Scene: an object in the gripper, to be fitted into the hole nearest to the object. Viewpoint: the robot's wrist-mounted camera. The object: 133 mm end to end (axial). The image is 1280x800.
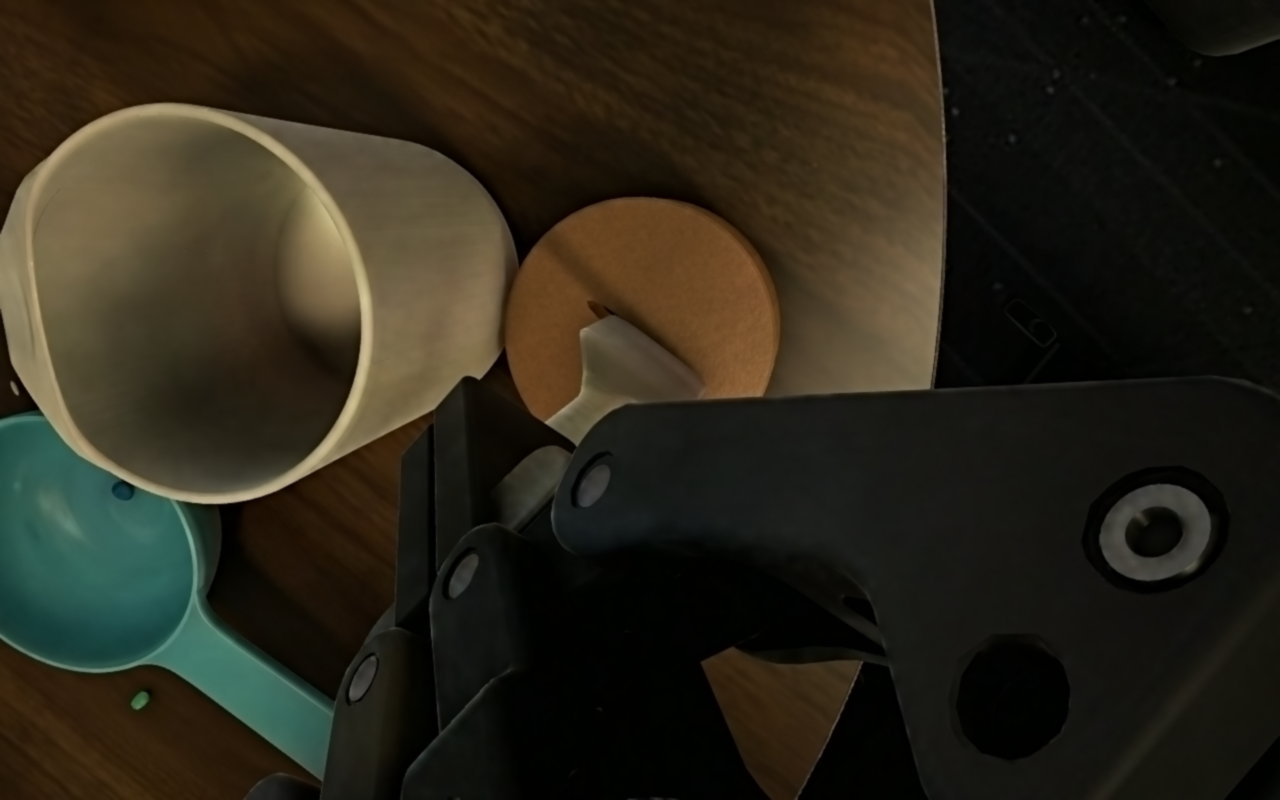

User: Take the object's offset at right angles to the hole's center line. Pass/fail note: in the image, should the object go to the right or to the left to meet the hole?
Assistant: To the left
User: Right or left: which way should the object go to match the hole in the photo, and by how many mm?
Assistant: Left, 6.2 mm
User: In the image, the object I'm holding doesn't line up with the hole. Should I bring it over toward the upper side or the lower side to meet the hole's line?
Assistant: upper
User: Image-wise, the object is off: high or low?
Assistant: Low
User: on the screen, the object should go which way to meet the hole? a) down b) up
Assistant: b
